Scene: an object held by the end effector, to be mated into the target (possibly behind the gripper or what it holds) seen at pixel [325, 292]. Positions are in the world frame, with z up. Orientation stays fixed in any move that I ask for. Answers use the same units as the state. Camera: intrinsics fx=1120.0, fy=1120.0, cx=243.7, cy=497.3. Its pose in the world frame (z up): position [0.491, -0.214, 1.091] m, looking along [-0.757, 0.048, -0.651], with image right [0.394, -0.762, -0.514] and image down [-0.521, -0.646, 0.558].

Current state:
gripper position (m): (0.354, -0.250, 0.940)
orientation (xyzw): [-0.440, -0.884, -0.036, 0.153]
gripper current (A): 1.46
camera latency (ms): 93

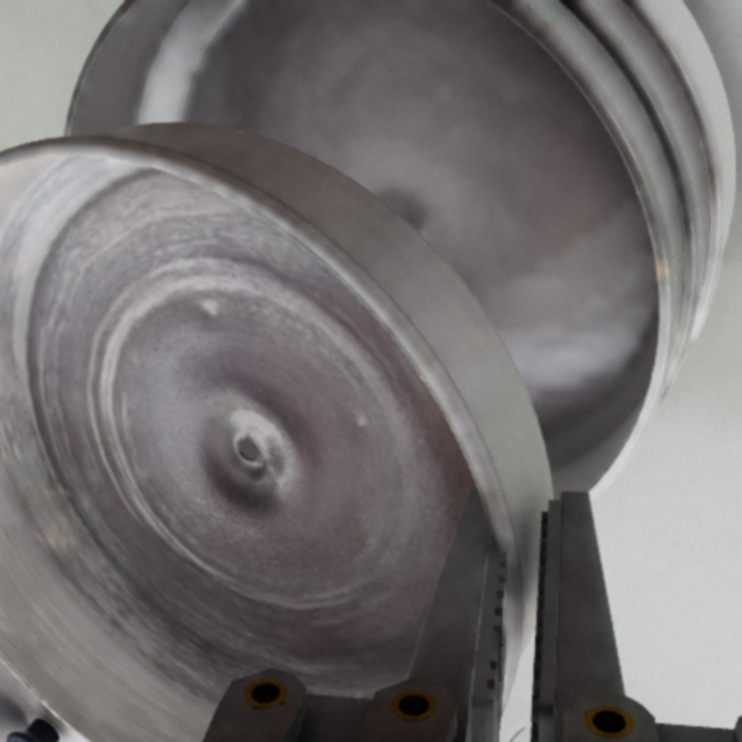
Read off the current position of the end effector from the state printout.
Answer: (0.354, -0.250, 0.940)
